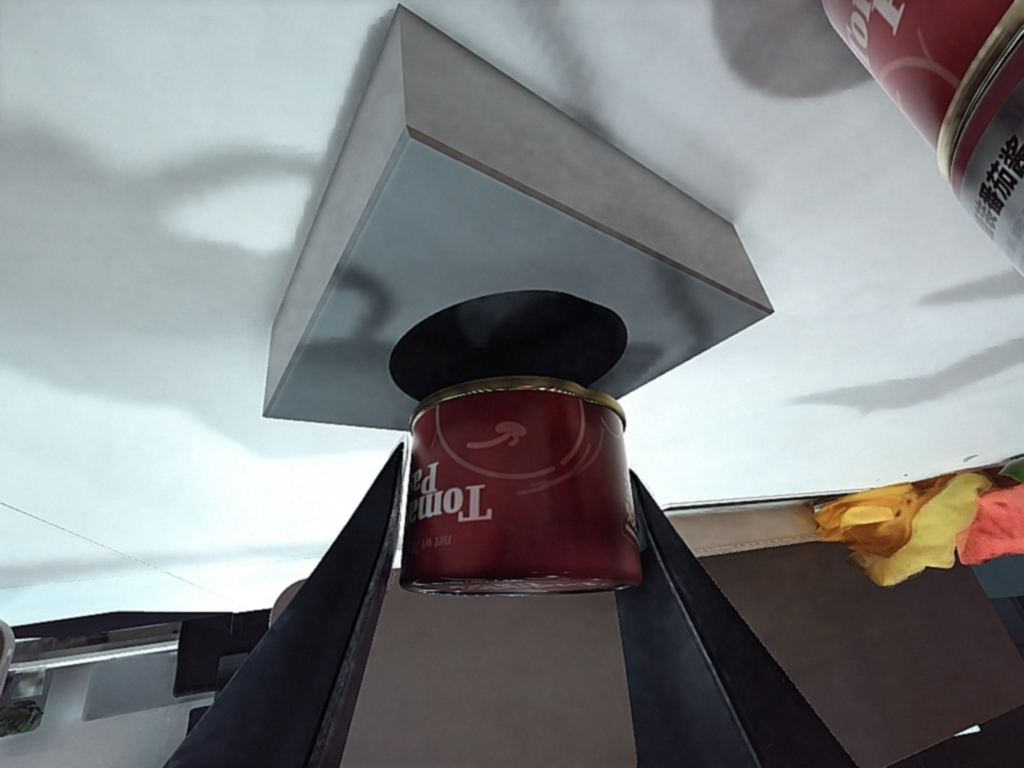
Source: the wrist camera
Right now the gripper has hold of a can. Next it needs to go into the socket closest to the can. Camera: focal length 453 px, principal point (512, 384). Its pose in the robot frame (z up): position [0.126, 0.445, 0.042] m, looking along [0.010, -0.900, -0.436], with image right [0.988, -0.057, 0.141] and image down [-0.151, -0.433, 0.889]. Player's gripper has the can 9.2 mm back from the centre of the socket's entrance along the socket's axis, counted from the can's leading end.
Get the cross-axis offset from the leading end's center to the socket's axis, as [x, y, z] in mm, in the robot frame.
[0.4, 16.0, 0.0]
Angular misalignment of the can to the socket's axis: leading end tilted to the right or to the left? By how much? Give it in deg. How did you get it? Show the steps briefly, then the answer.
Leading end at (517, 424)
30 mm back along its center line: (520, 547)
If it were straight, that would be at (536, 546)
The difference has a component of 16.7 px to the left
At about 4.38 px/mm, that's 16.7 / 4.38 = 3.8 mm
Its back end leans asin(3.8 / 30) = 7° that way, so its leading end points to the right
Answer: 7° right
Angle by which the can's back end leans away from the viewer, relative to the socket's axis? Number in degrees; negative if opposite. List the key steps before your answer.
Leading end at (517, 424)
30 mm back along its center line: (520, 547)
If it were straight, that would be at (536, 546)
The difference has a component of 0.6 px toward the viewer
At about 0.5 px/mm, that's 0.6 / 0.5 = 1.2 mm
Its back end leans asin(1.2 / 30) = 2° that way, so its leading end points away from the viewer
Answer: -2
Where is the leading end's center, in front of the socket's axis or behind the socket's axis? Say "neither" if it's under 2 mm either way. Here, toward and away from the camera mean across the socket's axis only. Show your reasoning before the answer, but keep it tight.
Leading end at (517, 424), socket at (510, 364)
Gap along the axis ≈ 9.2 mm
Pushed straight in, it lands at (512, 393)
Its miss has a component of 28.3 px away from the viewer
Scale that way ≈ 1.77 px/mm
Offset = 28.3 / 1.77 = 16.0 mm
Answer: Behind
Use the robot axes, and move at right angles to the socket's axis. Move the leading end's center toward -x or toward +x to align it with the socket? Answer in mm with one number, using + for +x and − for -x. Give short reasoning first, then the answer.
Move to the right ≈ 0.6 mm, along [1.00, 0.01, 0.00]
Move away from the viewer ≈ -16.0 mm, along [0.01, -1.00, 0.00]
x: 0.6 × 1.0 + -16.0 × 0.01 = 0.4 mm
Answer: 0.4
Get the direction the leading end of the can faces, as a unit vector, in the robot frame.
[0.13, -0.04, -0.99]
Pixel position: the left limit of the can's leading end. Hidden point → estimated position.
(414, 429)
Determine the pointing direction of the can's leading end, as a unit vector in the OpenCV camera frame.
[-0.01, -0.88, 0.47]
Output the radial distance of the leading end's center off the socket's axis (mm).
16.0
